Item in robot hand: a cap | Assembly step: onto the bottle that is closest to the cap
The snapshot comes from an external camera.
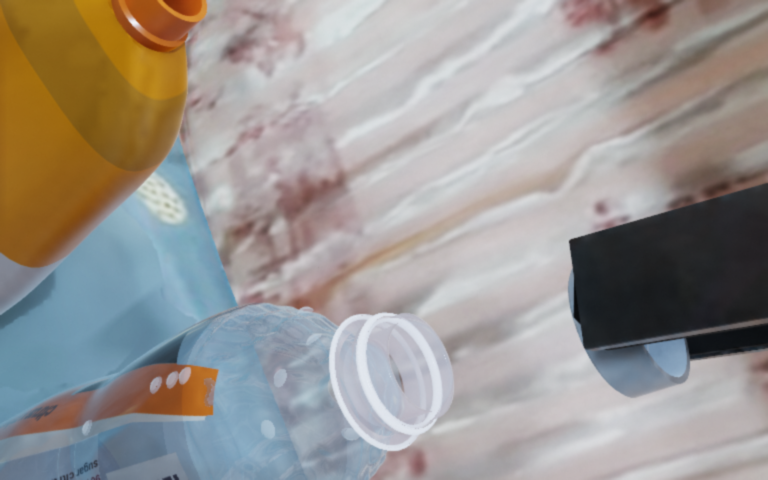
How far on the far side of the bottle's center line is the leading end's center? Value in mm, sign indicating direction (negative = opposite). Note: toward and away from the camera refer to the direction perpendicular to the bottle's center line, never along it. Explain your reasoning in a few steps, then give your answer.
Leading end at (605, 328), bottle at (420, 364)
Gap along the axis ≈ 52.3 mm
Pushed straight on, it lands at (434, 391)
Its miss has a component of 4.1 px to the far side
Scale that way ≈ 2.06 px/mm
Offset = 4.1 / 2.06 = 2.0 mm
Answer: 2.0
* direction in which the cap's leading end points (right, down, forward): [-0.73, 0.40, 0.55]
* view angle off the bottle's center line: 55°
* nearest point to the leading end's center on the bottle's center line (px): (588, 297)
